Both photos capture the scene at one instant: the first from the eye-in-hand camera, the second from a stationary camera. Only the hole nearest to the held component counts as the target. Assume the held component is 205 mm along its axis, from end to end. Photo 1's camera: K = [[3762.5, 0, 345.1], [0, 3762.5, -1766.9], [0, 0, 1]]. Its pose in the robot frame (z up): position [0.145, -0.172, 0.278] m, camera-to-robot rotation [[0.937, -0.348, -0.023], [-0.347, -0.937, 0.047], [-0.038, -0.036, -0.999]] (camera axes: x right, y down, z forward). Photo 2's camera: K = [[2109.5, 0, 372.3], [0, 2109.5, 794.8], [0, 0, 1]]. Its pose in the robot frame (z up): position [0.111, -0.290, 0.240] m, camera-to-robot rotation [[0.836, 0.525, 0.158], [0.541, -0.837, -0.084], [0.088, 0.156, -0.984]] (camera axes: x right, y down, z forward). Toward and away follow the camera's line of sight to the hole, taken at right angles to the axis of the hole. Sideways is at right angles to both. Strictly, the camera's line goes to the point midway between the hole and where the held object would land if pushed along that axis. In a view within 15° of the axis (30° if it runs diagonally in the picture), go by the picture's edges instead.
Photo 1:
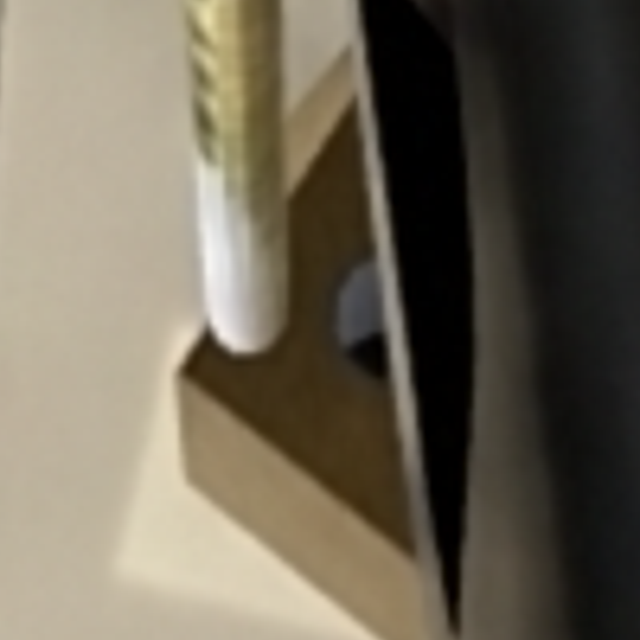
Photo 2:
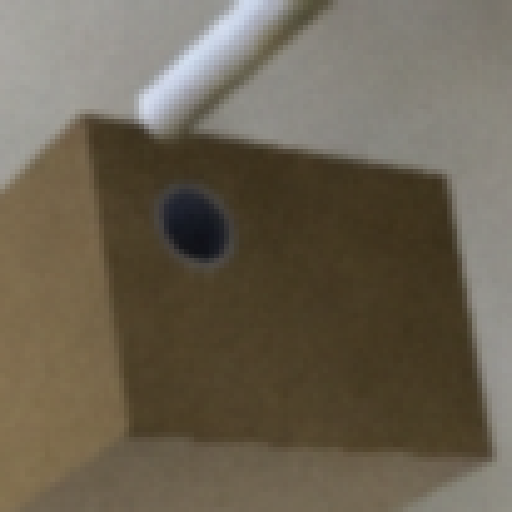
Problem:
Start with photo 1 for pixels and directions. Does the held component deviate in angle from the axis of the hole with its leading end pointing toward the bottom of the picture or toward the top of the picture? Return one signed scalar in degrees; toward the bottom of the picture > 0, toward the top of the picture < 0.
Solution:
5
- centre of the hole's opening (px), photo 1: [392, 317]
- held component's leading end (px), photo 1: [248, 309]
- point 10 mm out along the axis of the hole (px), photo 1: [397, 281]
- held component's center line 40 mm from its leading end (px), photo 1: [237, 57]
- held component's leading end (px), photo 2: [161, 116]
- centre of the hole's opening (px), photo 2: [195, 225]
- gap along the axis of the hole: 0.49 cm
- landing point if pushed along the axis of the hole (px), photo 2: [131, 144]
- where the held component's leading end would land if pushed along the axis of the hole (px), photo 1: [248, 326]
